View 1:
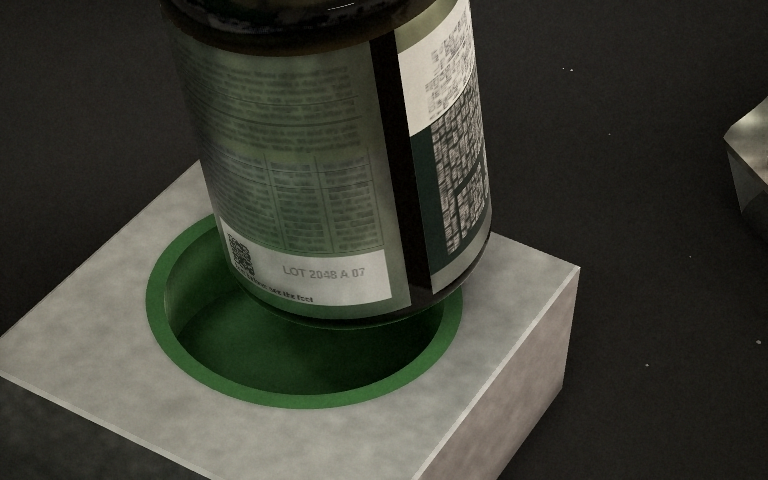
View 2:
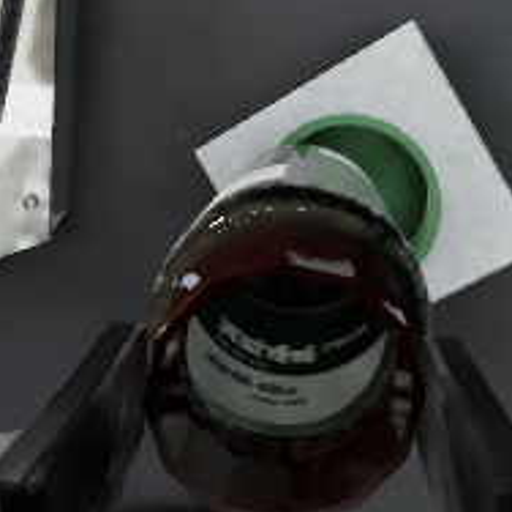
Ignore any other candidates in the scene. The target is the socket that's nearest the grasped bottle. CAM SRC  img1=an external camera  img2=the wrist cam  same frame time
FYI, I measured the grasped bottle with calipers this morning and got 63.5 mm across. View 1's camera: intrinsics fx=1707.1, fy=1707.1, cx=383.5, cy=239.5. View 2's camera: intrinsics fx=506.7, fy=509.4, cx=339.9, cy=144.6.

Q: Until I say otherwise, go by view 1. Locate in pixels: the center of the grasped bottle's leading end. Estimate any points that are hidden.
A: [359, 239]

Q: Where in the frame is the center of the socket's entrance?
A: [304, 294]

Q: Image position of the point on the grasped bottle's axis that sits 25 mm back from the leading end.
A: [345, 161]

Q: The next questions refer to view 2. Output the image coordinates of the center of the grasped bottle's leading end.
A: [301, 223]

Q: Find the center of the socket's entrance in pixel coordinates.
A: [347, 206]

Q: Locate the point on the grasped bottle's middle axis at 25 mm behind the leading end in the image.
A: [299, 242]

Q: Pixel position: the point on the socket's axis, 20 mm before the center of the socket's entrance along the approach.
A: [341, 217]

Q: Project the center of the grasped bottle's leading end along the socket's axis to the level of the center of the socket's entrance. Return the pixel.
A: [304, 219]

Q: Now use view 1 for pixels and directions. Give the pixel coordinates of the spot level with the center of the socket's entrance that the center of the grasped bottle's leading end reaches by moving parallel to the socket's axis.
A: [359, 256]

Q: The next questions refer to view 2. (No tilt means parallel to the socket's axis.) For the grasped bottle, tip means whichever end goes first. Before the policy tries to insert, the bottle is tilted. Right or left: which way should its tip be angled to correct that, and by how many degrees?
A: Right, 10 degrees

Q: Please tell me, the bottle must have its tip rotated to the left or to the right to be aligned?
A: To the right.

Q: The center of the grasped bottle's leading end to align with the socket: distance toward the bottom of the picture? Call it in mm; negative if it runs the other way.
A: -6.0

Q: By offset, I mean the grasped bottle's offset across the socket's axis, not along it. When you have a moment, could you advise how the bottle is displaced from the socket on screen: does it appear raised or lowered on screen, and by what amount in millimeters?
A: Lowered, 6.0 mm

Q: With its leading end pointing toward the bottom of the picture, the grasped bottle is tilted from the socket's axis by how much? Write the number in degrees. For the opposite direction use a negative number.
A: -1

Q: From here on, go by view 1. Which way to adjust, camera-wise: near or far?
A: Near.

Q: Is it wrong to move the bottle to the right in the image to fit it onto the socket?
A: Yes

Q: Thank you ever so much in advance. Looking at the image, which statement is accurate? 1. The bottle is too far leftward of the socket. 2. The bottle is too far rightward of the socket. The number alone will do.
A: 2
